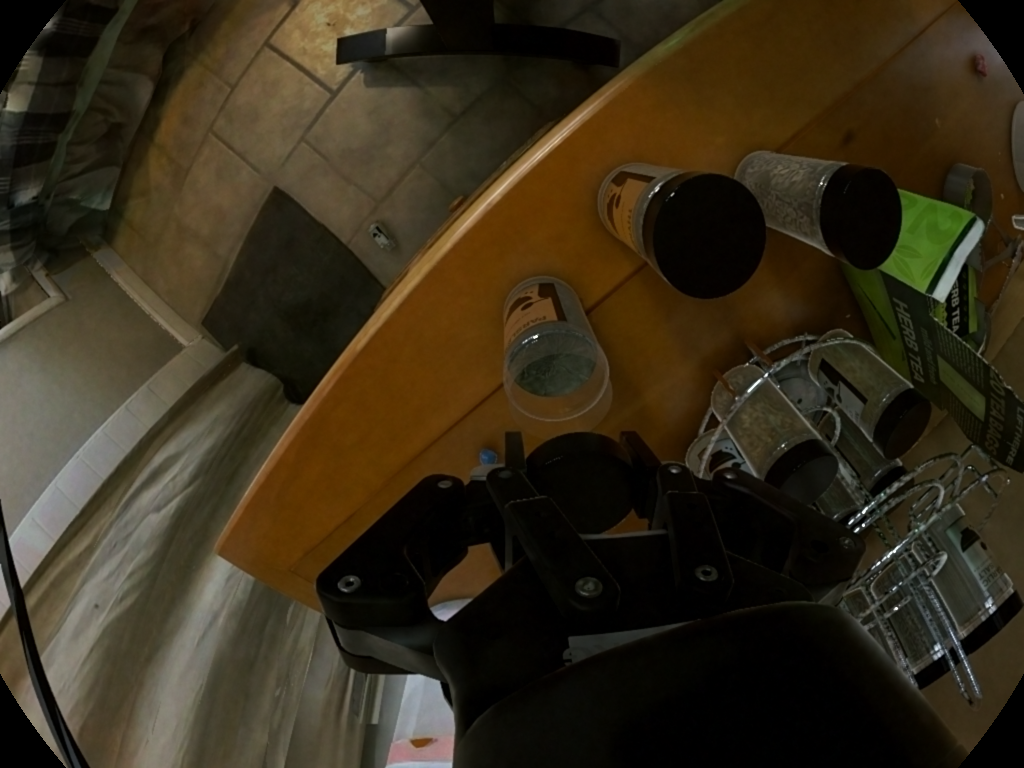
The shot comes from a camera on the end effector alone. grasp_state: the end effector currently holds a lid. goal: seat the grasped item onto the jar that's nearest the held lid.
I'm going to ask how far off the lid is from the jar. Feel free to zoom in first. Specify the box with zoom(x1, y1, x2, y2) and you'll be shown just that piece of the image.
zoom(400, 300, 710, 610)
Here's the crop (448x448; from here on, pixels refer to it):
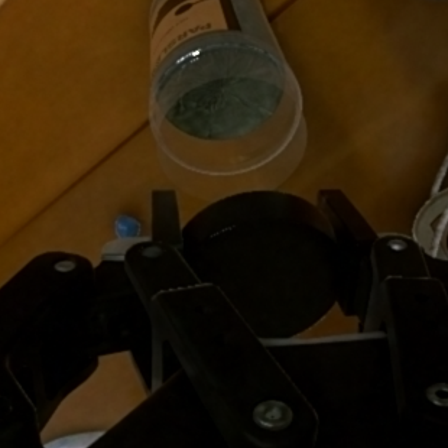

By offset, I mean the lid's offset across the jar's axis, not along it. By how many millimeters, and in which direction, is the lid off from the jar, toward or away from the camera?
26.8 mm away from the camera

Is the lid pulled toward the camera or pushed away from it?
pushed

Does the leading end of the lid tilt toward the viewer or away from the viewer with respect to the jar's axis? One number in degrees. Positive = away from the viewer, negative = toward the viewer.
5

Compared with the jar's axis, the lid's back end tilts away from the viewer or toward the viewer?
toward

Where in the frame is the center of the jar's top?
(226, 115)

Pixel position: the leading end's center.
(254, 258)

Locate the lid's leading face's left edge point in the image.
(173, 273)

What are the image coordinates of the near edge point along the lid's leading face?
(241, 191)

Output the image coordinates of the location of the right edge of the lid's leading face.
(335, 240)

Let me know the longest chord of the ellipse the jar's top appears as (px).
153 px

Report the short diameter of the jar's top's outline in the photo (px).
130 px

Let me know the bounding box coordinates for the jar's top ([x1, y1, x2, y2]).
[149, 44, 301, 177]

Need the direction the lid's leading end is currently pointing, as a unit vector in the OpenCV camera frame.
[0.00, -0.46, 0.89]

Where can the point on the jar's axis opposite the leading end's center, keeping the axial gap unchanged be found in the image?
(240, 182)

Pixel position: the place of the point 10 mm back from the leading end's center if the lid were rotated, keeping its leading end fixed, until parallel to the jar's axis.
(259, 285)

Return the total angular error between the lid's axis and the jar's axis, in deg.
5 degrees
